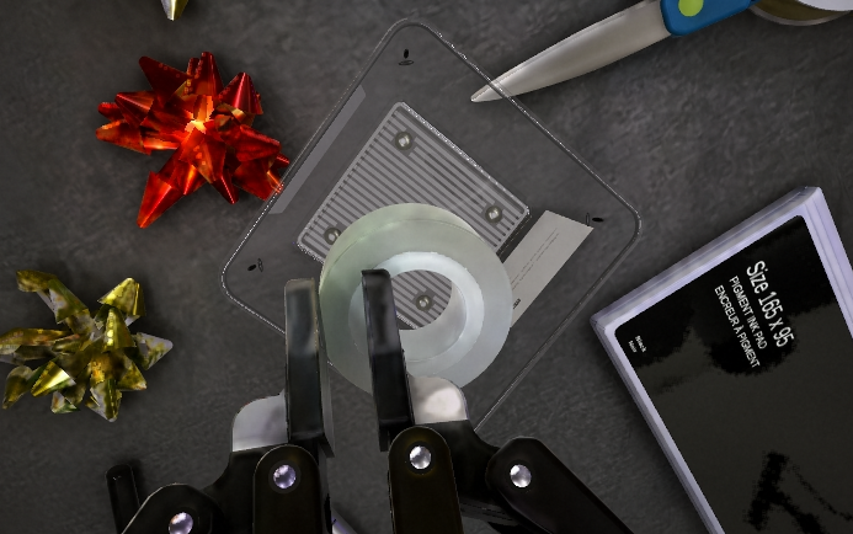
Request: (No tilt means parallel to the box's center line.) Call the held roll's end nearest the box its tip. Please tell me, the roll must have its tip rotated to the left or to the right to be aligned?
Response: To the right.
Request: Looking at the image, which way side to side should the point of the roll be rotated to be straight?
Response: Right
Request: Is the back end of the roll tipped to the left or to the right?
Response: right
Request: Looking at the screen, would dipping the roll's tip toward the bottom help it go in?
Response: Yes
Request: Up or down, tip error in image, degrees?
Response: Up 8°
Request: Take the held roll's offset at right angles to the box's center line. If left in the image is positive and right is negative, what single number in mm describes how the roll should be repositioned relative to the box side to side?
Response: -9 mm
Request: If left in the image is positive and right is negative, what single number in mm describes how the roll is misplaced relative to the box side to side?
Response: +9 mm
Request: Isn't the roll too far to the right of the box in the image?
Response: No
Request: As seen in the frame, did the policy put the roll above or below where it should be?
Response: Below
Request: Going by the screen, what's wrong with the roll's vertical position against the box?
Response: It's low
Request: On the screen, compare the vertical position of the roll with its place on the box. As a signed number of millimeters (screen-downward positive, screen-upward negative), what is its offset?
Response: +10 mm
